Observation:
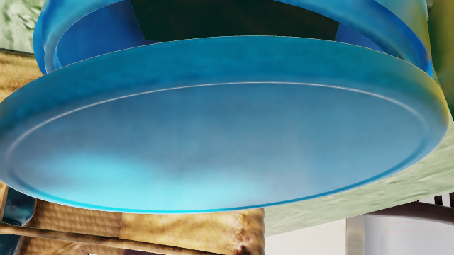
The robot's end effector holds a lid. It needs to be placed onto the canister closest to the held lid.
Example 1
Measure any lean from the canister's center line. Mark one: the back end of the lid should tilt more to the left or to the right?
left

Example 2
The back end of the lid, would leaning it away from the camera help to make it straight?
No
